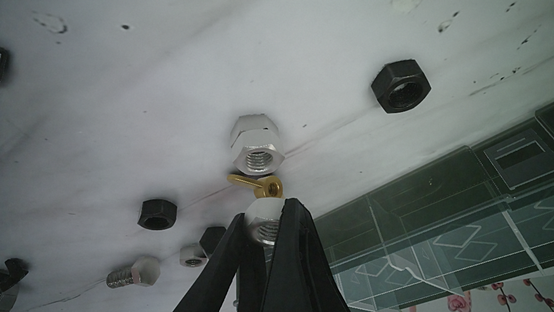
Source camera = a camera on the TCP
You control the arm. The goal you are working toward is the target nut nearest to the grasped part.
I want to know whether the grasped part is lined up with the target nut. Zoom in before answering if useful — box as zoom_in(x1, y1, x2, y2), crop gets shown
zoom_in(190, 140, 330, 280)
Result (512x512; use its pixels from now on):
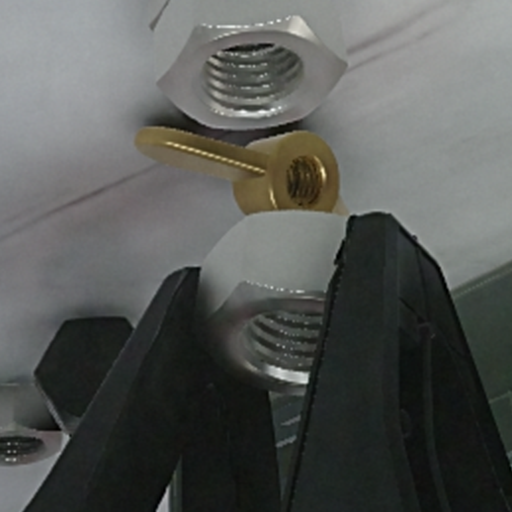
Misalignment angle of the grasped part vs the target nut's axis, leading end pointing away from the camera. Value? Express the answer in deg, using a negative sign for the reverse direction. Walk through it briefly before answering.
If it were straight, the grasped part would be seen about 62° from end-on
It's seen about 55° from end-on
Its rear end leans 62 - 55 = 7° nearer to the camera, so its leading end points further from the camera
Final answer: 7
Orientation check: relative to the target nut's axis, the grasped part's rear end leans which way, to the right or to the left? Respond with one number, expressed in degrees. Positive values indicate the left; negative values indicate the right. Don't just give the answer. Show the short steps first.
Leading end at [307, 264]
10 mm back along its center line: [301, 334]
If it were straight, that would be at [317, 338]
The difference has a component of 15.3 px to the left
At about 8.33 px/mm, that's 15.3 / 8.33 = 1.8 mm
Its rear end leans asin(1.8 / 10) = 10° that way, so its leading end points to the right
Final answer: 10
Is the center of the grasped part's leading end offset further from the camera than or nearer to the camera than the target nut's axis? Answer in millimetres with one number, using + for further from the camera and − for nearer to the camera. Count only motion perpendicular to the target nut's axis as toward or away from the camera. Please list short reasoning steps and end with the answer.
Leading end at [307, 264], target nut at [255, 82]
Gap along the axis ≈ 26.6 mm
Pushed straight on, it lands at [284, 96]
Its miss has a component of 17.1 px further from the camera
Scale that way ≈ 4.33 px/mm
Offset = 17.1 / 4.33 = 3.9 mm
Final answer: 3.9
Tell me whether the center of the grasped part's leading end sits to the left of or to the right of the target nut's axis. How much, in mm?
3.8 mm right
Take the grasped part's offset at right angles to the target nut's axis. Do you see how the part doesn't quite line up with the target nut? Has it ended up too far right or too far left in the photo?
It's ended up too far right.
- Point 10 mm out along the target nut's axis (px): [262, 142]
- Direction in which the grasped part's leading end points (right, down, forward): [0.06, -0.71, 0.70]
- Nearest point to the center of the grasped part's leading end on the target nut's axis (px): [275, 253]
